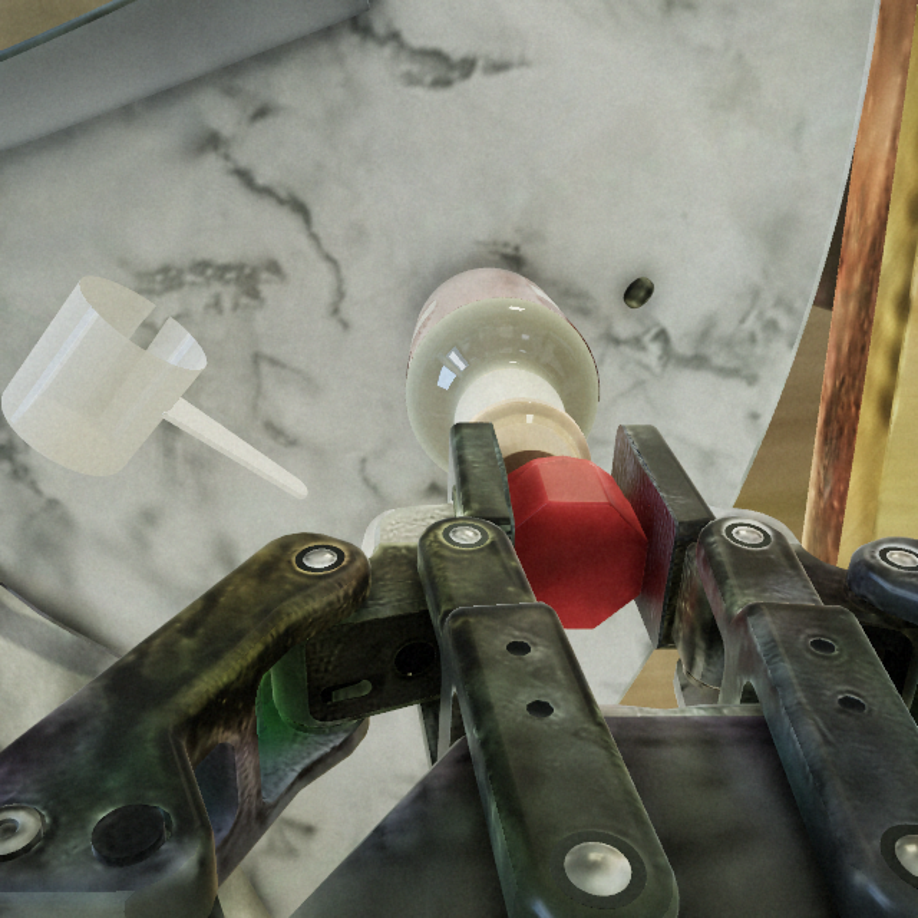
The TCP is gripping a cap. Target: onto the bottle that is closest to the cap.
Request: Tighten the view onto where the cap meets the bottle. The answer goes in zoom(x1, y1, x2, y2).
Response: zoom(420, 380, 680, 640)
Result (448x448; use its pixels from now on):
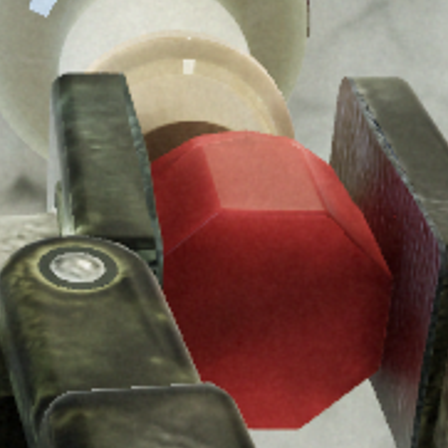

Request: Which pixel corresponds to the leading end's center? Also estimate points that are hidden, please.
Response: [233, 240]

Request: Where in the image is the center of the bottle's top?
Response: [190, 206]

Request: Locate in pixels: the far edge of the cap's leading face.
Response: [263, 339]

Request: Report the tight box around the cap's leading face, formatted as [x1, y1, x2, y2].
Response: [110, 129, 354, 345]

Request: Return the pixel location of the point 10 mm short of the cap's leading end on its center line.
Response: [251, 296]

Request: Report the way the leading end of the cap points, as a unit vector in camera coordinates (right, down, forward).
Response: [-0.07, -0.45, 0.89]

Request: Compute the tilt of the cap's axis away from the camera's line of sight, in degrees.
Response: 32

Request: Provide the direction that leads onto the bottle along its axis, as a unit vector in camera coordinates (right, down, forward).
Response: [-0.02, -0.27, 0.96]

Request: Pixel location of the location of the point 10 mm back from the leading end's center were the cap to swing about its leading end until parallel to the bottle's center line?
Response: [245, 277]

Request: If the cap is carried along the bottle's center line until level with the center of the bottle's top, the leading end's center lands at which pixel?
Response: [227, 222]

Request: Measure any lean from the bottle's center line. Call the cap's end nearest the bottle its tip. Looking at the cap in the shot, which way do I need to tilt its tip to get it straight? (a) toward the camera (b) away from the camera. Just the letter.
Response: b

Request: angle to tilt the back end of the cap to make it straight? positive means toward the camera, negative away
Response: +12°

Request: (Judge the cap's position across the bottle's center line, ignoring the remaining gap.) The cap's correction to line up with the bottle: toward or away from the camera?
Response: Toward

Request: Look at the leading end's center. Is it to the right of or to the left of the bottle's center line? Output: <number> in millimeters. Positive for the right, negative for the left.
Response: 3.0

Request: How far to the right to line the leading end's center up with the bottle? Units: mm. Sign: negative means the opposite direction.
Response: -3.0
